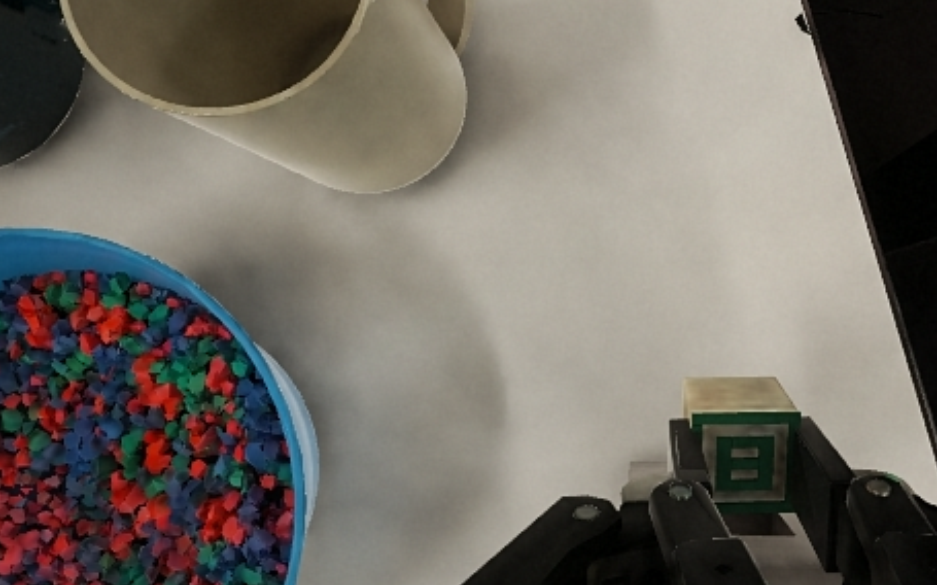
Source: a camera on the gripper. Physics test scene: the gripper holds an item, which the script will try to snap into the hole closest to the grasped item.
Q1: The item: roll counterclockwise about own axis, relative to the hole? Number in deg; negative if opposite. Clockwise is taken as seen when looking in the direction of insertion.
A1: 1
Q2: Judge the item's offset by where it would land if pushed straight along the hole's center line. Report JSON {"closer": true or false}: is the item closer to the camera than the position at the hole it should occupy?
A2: {"closer": true}
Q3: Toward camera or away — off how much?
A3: 7 mm toward the camera.
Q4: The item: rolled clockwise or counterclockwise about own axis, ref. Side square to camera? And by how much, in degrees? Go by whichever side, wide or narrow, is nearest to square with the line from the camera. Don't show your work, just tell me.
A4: Counterclockwise, 10°
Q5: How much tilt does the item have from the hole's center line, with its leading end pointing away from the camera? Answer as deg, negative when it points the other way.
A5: 15
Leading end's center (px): [734, 486]
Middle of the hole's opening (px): [734, 518]
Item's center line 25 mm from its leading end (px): [737, 403]
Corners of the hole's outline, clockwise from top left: [680, 503], [772, 505], [797, 536], [688, 534]
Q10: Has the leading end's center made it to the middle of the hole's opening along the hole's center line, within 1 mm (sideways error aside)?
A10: No
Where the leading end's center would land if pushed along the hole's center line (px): [733, 525]
